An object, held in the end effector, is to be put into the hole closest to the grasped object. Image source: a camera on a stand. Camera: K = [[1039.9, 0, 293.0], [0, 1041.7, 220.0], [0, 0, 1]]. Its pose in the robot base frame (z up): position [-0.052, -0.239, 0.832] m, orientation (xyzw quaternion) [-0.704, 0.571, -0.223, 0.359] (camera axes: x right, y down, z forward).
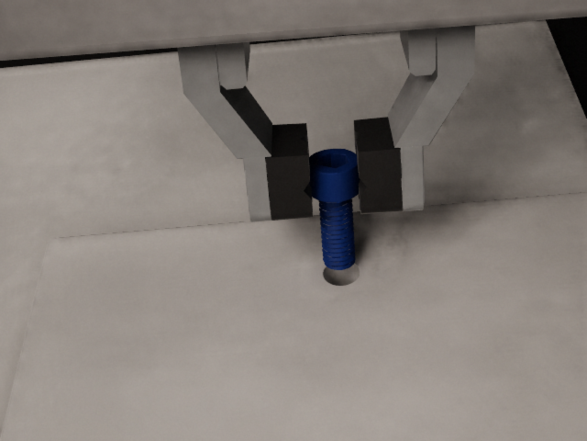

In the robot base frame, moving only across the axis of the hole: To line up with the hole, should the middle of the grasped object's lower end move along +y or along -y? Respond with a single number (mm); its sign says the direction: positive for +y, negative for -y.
-1.0

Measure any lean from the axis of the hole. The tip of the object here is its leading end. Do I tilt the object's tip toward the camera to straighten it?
No.

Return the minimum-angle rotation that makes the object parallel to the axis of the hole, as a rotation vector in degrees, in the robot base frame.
[1, -9, 0]

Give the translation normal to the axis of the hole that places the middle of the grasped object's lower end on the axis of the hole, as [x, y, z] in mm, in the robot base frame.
[-2.3, -1.0, 0.0]

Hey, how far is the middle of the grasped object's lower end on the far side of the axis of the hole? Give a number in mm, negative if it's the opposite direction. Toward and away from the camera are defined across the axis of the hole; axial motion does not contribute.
2.5
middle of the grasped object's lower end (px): (339, 261)
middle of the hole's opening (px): (341, 272)
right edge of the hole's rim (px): (359, 270)
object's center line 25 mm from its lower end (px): (333, 170)
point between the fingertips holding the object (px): (336, 209)
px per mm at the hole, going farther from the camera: 2.8
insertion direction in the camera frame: [0.10, 0.76, 0.64]
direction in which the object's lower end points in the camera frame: [0.07, 0.85, 0.51]
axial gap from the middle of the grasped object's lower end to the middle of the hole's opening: 1.5 mm
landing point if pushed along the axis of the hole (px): (339, 265)
